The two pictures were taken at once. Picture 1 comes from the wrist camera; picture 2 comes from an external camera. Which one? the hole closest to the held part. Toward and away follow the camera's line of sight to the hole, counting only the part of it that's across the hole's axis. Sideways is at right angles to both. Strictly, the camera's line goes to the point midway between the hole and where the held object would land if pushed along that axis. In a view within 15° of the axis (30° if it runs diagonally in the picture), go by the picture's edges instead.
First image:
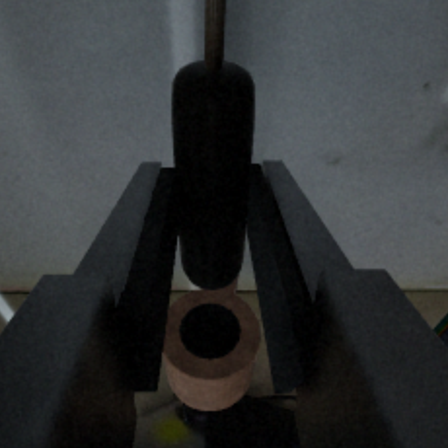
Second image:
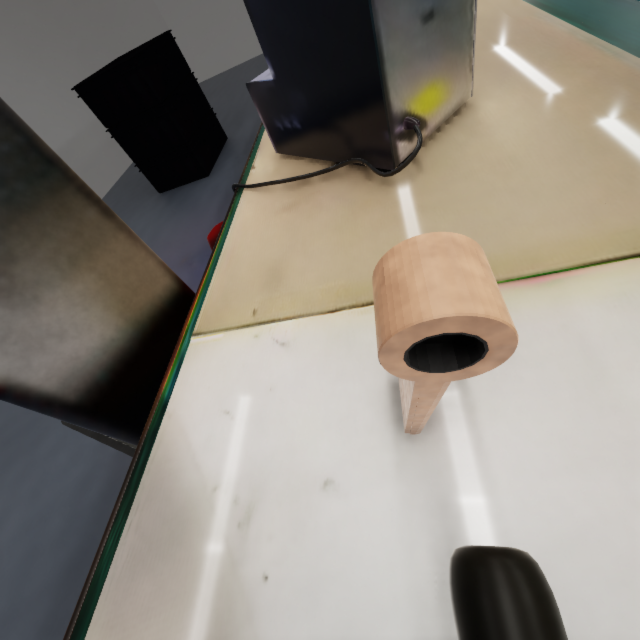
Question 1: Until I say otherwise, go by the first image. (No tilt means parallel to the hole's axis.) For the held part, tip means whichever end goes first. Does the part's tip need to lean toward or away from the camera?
It needs to lean toward the camera.

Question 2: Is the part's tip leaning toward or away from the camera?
It's leaning away from the camera.

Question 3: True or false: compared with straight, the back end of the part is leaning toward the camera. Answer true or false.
true

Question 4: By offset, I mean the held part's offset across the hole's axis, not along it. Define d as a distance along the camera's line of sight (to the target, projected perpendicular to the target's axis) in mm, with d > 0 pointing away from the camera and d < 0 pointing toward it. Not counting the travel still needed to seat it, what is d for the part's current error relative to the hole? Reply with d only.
-6.7

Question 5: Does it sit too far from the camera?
No.

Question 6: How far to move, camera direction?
6.7 mm away from the camera.
